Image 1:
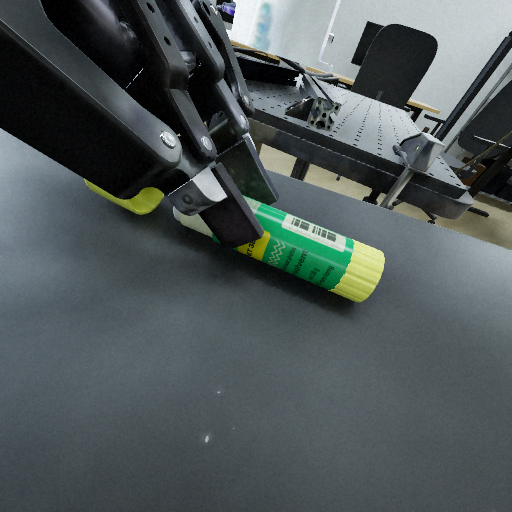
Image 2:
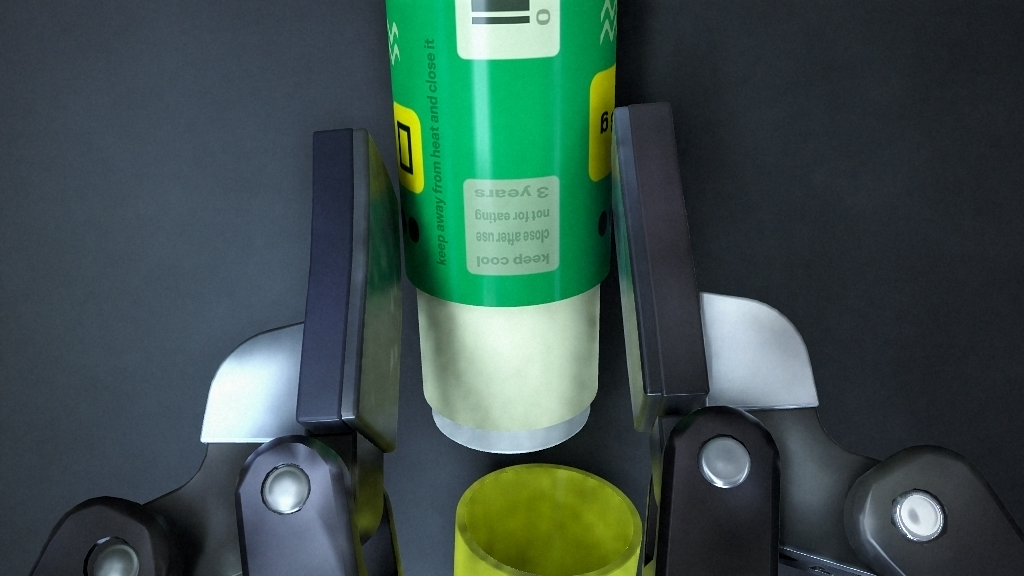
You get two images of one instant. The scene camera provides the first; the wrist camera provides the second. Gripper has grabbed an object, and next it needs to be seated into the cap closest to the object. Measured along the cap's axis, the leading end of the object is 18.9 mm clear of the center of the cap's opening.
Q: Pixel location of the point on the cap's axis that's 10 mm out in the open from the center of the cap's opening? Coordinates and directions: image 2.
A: (553, 466)
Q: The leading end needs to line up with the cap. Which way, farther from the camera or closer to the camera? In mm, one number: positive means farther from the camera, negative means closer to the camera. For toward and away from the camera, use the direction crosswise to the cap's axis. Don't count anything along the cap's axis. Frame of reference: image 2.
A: -1
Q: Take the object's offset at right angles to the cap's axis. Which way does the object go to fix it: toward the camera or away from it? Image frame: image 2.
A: Toward the camera, 1 mm.
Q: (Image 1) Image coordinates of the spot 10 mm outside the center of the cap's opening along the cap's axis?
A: (163, 196)
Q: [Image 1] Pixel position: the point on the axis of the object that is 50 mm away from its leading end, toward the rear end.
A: (265, 233)
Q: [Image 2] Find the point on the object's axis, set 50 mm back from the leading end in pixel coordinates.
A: (503, 92)
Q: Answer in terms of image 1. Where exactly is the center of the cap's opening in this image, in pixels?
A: (148, 189)
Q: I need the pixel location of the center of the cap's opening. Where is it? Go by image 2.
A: (549, 517)
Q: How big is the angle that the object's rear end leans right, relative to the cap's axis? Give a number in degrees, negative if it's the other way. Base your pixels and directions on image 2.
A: -5
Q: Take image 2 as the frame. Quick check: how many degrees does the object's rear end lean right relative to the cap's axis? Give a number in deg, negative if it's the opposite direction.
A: -5
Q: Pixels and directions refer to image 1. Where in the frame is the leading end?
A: (185, 200)
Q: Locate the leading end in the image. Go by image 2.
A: (511, 410)
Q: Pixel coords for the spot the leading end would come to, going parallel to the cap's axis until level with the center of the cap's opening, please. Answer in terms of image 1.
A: (158, 187)
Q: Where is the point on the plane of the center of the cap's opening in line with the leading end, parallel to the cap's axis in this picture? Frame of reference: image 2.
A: (504, 508)
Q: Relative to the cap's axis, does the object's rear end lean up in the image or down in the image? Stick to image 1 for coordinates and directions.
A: up
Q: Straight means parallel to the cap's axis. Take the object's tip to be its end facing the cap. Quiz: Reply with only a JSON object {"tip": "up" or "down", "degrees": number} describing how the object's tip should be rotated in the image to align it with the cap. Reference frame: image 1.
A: {"tip": "up", "degrees": 3}
